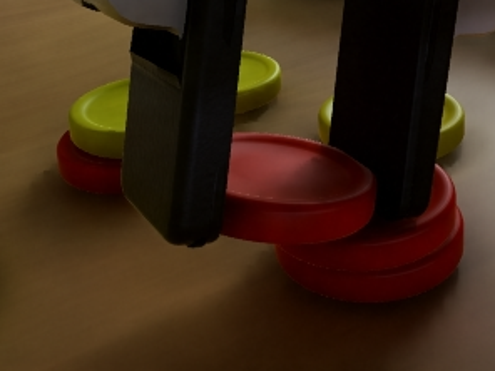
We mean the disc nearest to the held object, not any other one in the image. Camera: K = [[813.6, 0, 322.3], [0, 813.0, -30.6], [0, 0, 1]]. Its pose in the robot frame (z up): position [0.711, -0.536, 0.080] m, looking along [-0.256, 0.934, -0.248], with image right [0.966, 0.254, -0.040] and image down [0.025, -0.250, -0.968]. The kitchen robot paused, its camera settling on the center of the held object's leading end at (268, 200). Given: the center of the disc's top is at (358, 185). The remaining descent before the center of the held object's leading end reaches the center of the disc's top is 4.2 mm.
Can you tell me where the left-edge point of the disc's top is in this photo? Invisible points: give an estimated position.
(261, 190)

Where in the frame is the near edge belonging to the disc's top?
(366, 240)

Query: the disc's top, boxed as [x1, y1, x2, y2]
[262, 142, 455, 240]

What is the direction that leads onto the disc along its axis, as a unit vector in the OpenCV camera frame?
[0.04, 0.97, 0.25]

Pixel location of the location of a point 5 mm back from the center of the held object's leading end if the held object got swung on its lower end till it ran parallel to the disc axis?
(266, 170)

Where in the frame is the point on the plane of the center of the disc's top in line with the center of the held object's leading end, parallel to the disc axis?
(270, 225)

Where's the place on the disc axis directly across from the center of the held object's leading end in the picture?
(357, 162)

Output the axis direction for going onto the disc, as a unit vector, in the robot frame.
[0.00, 0.00, -1.00]

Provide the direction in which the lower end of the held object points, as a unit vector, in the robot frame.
[-0.11, -0.19, -0.98]

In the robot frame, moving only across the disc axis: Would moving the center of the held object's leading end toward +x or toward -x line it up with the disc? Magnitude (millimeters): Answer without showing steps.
+x, 10.7 mm

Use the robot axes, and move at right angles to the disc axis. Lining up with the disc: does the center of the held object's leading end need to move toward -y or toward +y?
+y

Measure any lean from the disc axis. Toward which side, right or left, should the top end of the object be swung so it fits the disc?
left

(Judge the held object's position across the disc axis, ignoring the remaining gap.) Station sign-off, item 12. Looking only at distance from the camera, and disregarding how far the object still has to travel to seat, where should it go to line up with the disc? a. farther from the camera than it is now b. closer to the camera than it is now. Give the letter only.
a

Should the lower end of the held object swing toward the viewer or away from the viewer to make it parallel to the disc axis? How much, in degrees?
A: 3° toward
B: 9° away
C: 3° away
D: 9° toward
B

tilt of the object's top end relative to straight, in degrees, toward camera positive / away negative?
-9°

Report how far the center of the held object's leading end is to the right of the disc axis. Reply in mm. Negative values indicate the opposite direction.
-14.3

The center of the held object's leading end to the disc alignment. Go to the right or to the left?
Right

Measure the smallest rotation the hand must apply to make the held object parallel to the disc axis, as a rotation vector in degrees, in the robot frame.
[11, -7, 0]
